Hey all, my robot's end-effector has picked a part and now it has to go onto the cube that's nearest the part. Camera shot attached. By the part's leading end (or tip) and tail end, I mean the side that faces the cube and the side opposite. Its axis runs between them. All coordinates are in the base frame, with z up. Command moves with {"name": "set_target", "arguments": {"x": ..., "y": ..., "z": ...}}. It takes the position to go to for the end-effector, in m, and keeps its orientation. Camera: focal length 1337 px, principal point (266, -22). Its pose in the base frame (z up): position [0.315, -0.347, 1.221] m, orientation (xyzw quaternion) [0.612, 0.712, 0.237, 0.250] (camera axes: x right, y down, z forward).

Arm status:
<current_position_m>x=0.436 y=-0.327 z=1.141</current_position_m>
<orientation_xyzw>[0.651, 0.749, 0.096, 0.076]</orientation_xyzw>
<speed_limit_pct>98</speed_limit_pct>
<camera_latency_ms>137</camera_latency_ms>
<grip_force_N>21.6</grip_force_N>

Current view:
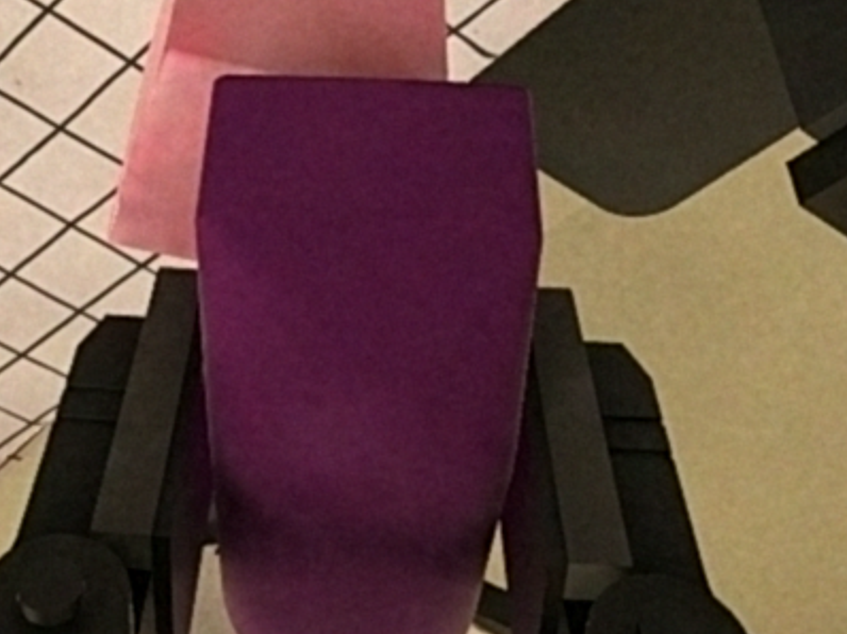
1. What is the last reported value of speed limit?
98%
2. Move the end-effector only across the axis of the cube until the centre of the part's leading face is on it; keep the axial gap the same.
{"name": "set_target", "arguments": {"x": 0.437, "y": -0.338, "z": 1.141}}
